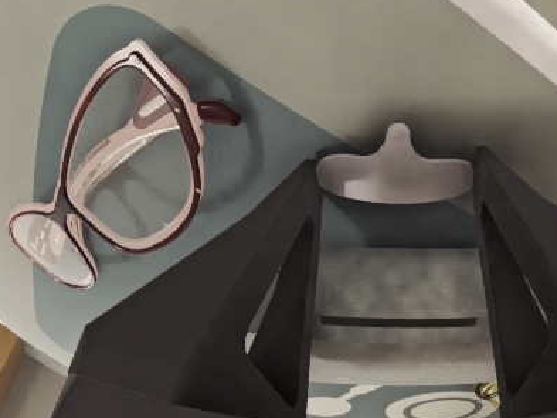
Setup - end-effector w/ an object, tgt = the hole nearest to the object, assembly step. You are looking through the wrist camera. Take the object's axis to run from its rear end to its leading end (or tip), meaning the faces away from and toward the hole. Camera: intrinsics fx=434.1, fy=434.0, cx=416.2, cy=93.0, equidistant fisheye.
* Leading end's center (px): [392, 202]
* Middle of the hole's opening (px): [399, 323]
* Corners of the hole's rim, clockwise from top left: [319, 315], [478, 317], [479, 326], [317, 324]
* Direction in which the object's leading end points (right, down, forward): [-0.09, 0.84, 0.53]
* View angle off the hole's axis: 31 deg
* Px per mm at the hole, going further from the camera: 2.9
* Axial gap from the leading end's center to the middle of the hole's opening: 24.1 mm
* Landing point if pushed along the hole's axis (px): [390, 256]
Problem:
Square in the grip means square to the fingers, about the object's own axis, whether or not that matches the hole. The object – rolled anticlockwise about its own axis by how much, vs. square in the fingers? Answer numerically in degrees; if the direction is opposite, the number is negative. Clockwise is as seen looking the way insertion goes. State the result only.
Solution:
+1
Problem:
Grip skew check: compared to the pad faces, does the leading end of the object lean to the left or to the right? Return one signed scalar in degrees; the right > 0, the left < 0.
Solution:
-5
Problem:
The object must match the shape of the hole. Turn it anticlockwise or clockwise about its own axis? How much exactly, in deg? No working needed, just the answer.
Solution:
1 deg clockwise
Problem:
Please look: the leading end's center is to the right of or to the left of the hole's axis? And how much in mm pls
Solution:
3.9 mm left
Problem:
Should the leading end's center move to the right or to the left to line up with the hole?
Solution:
Right
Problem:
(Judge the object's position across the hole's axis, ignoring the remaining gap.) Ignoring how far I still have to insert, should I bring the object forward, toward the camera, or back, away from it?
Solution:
I should bring it forward.
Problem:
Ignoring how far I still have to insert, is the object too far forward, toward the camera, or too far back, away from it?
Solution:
It's too far back.
